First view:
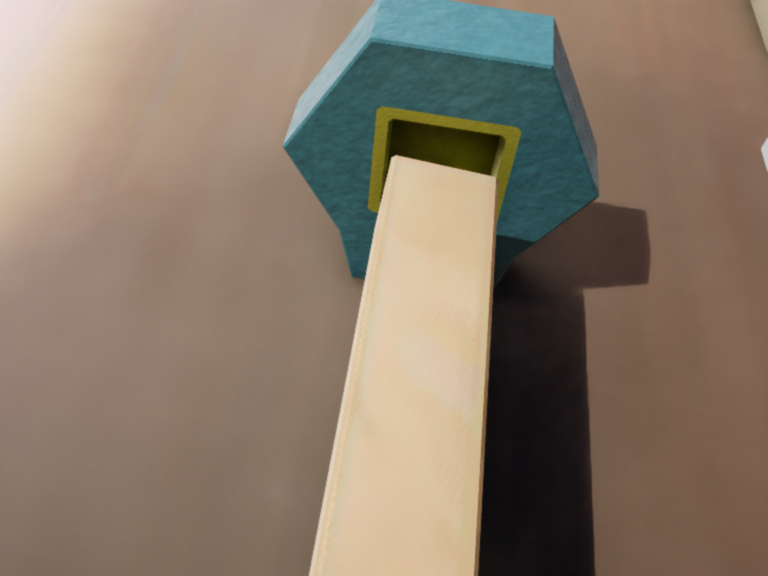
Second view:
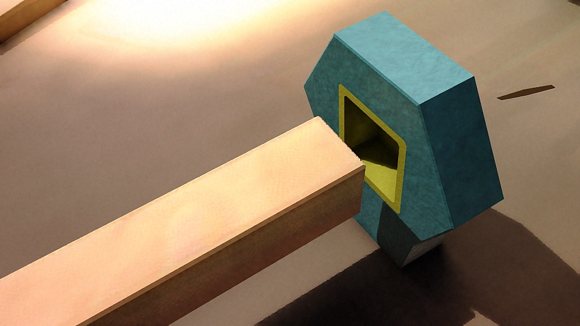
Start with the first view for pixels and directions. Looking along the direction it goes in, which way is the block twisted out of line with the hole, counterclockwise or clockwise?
It's twisted 5° clockwise out of line.
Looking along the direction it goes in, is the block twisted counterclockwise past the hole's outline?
No.
